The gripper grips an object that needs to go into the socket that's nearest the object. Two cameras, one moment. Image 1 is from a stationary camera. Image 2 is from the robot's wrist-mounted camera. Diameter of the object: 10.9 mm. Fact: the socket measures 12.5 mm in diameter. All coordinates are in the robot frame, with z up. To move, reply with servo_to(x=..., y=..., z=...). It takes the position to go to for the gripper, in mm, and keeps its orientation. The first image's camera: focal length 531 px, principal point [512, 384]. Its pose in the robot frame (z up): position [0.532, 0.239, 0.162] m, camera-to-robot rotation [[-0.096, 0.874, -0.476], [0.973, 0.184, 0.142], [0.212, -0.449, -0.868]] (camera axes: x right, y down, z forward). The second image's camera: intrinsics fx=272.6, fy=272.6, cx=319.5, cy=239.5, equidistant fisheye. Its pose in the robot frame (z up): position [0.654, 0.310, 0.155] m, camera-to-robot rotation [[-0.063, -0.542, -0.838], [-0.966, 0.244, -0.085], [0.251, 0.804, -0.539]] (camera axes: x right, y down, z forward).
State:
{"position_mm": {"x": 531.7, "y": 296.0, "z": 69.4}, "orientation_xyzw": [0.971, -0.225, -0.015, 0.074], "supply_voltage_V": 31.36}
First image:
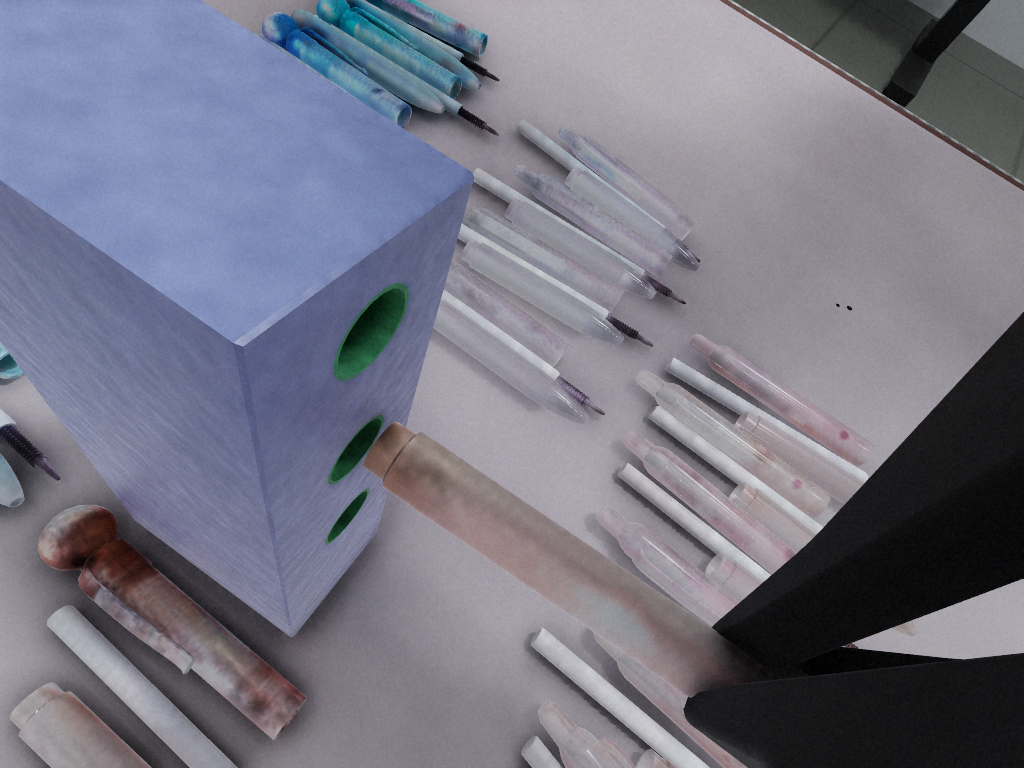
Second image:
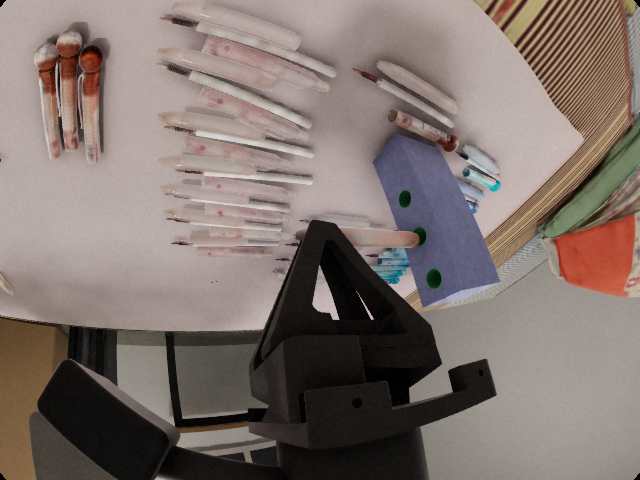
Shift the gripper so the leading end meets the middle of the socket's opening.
servo_to(x=532.9, y=292.4, z=68.4)
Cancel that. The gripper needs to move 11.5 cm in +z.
servo_to(x=531.7, y=296.0, z=184.4)
